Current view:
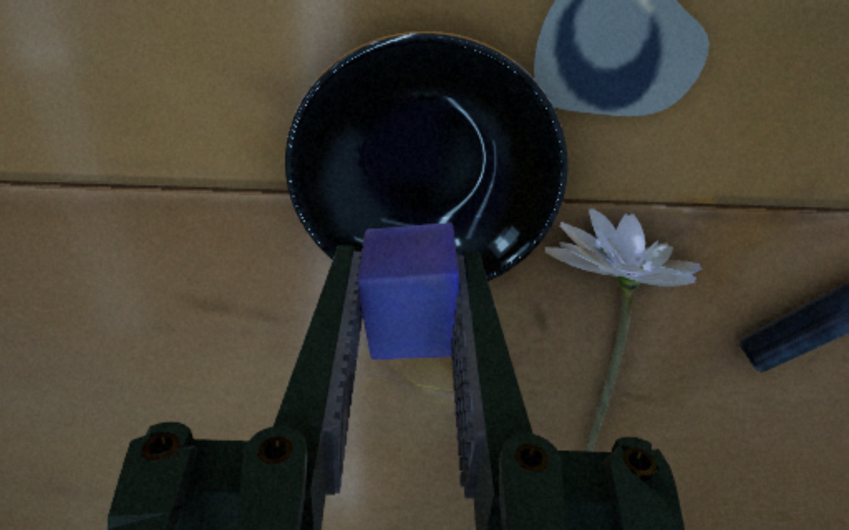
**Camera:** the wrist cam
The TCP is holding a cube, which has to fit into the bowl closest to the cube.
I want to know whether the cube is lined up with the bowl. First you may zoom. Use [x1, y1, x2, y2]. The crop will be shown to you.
[170, 0, 650, 480]
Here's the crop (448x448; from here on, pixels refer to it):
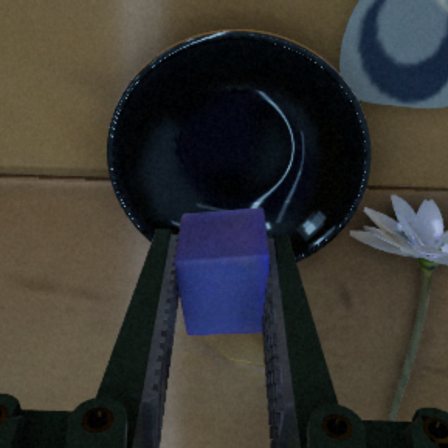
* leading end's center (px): [224, 245]
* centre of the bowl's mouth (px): [240, 169]
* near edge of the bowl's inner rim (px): [236, 38]
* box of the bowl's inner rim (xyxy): [114, 42, 363, 269]
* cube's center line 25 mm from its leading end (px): [224, 289]
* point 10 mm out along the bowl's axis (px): [240, 181]
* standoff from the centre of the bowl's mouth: 29 mm
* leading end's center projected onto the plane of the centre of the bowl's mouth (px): [224, 206]

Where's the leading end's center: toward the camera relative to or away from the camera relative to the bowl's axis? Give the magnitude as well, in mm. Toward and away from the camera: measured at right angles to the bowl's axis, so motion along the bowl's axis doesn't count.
away, 15 mm

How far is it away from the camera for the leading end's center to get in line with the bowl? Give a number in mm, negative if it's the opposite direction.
-15
